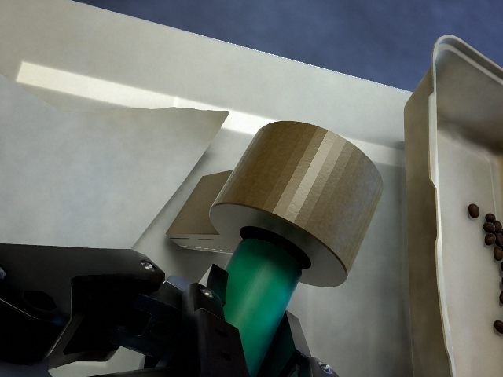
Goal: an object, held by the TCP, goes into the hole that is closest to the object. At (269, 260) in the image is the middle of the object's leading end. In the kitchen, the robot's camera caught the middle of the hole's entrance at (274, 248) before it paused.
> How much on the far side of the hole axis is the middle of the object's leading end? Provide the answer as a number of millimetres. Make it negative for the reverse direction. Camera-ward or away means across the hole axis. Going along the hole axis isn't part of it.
3.9
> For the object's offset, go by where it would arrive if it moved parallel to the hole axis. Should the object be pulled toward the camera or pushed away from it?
pulled
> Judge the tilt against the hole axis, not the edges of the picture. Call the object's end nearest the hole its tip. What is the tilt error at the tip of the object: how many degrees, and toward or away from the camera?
9° away from the camera
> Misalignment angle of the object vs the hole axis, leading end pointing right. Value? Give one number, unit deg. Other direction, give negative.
0
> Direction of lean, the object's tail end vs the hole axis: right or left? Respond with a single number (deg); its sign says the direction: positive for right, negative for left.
0
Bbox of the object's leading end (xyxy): [237, 237, 302, 280]
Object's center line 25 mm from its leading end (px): (243, 312)
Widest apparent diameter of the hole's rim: 79 px
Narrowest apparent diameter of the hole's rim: 26 px
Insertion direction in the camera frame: [0.45, -0.79, 0.42]
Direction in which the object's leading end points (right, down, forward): [0.42, -0.72, 0.55]
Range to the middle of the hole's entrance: 18.2 cm
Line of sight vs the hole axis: 71°
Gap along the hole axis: 4.2 mm
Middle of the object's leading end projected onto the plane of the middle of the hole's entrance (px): (273, 251)
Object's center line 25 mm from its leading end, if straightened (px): (241, 314)
